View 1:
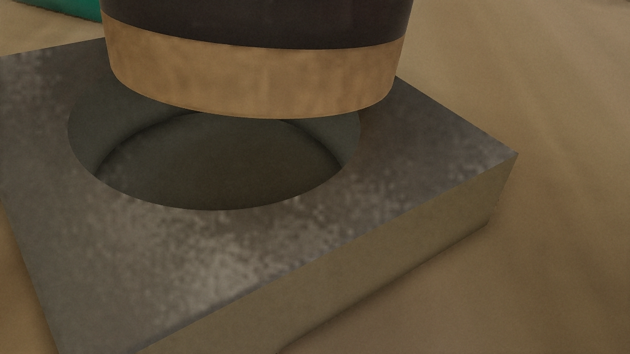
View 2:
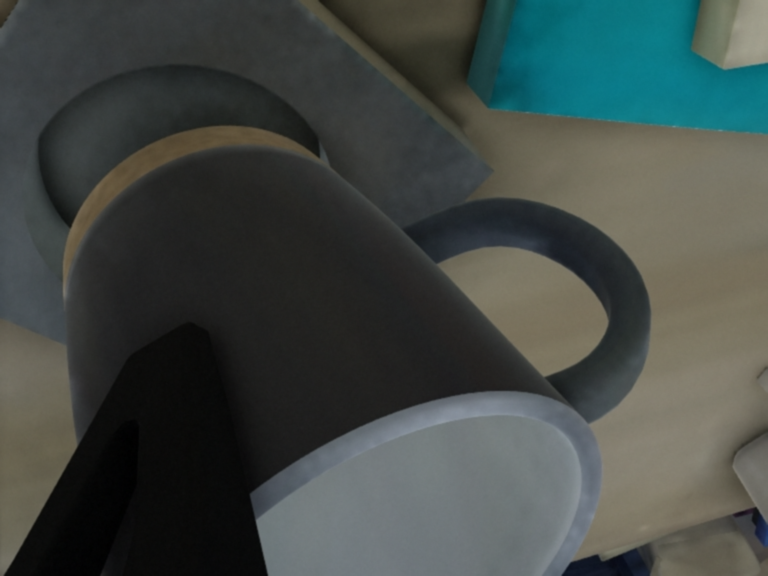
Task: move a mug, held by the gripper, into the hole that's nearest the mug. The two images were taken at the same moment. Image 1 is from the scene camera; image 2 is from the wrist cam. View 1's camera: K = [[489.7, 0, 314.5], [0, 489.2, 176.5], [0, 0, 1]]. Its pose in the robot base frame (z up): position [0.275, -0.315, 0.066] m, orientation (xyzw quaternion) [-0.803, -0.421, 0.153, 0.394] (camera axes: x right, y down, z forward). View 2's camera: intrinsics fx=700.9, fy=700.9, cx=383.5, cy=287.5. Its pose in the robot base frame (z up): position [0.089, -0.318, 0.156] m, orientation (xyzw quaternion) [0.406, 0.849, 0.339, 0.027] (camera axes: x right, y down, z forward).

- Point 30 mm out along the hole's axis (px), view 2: [189, 279]
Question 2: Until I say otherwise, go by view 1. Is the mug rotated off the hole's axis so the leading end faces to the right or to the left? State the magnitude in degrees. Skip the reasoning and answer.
2° left
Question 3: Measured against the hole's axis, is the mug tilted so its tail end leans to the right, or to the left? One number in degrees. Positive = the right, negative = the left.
2
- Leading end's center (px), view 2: [217, 260]
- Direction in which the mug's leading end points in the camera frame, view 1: [-0.09, 0.88, 0.47]
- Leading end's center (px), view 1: [256, 68]
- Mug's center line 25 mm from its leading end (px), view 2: [243, 314]
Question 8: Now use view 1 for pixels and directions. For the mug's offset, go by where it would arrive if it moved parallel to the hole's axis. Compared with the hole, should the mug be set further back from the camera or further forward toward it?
Further forward
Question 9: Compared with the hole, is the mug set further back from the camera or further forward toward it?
Further back
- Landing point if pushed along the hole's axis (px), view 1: [255, 105]
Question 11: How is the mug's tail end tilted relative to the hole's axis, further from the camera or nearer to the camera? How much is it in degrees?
12° further
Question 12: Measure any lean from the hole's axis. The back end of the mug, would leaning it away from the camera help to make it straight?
No
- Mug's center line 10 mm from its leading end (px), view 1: [257, 31]
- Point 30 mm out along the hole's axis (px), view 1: [215, 5]
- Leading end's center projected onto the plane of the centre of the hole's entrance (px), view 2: [215, 236]
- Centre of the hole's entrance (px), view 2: [187, 212]
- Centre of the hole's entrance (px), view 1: [220, 111]
